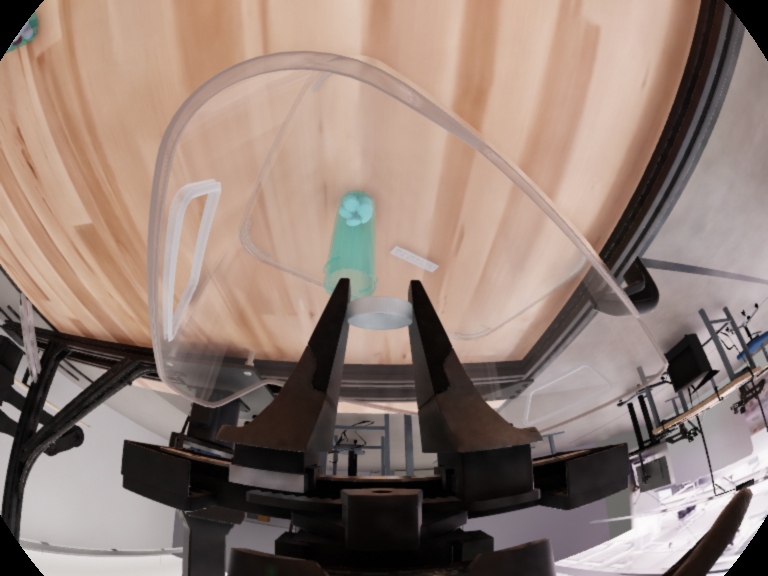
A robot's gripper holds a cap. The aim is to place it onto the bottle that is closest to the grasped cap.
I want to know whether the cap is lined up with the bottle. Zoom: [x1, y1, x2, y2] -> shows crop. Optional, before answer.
[270, 200, 450, 380]
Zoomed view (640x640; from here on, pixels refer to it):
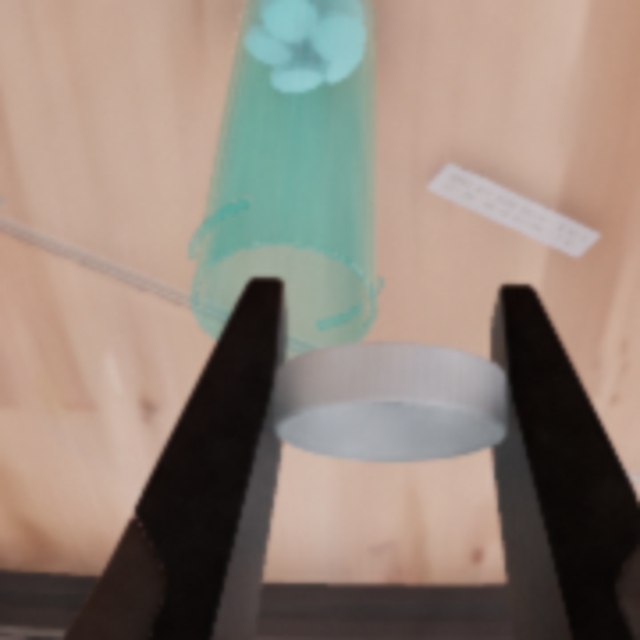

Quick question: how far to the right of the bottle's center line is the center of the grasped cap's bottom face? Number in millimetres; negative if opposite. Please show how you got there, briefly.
Leading end at [390, 379], bottle at [283, 307]
Gap along the axis ≈ 11.1 mm
Pushed straight on, it lands at [390, 305]
Its miss has a component of 107.1 px to the right
Scale that way ≈ 8.32 px/mm
Offset = 107.1 / 8.32 = 12.9 mm
Answer: 12.9

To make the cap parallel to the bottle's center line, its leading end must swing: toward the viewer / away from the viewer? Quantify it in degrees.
away, 19 deg
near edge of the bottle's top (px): [282, 240]
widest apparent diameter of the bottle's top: 188 px
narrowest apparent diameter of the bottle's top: 122 px
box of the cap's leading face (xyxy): [274, 340, 506, 412]
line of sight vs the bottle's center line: 49 deg
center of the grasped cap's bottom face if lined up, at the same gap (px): [277, 380]
